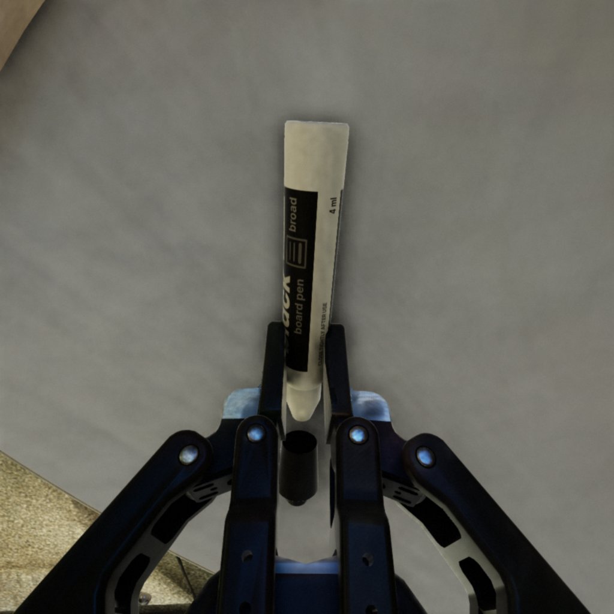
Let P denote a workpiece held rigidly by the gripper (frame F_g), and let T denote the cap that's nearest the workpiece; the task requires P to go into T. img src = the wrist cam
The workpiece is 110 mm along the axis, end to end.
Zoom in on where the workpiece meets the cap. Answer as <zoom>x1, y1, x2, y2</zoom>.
<zoom>230, 310, 420, 500</zoom>
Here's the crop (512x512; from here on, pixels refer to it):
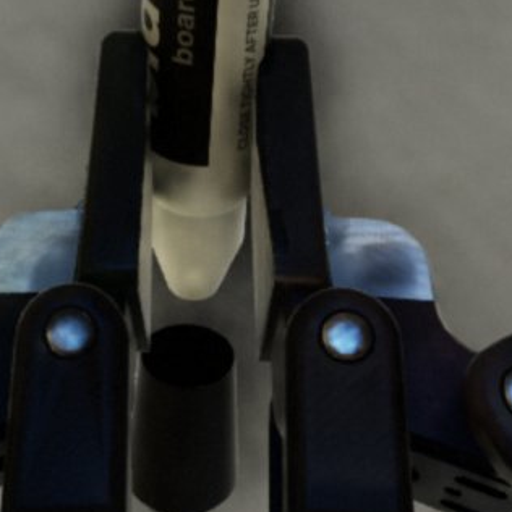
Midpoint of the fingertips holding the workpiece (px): [202, 73]
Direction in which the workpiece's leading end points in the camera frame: [-0.05, 0.89, 0.46]
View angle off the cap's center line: 50°
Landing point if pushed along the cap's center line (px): [190, 338]

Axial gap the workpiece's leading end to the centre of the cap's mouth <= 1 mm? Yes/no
No
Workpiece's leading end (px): [193, 281]
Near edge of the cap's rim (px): [185, 389]

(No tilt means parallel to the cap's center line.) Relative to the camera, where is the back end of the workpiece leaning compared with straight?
Toward the camera

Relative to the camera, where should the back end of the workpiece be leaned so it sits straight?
Away from the camera
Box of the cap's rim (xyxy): [141, 326, 232, 389]

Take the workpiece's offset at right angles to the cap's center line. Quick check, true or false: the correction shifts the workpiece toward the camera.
True

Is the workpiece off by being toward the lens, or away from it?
Away from the lens, 4.2 mm.

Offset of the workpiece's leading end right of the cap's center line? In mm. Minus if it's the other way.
0.3
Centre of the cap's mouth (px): [187, 356]
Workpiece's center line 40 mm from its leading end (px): [204, 60]
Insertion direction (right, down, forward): [-0.05, 0.94, 0.34]
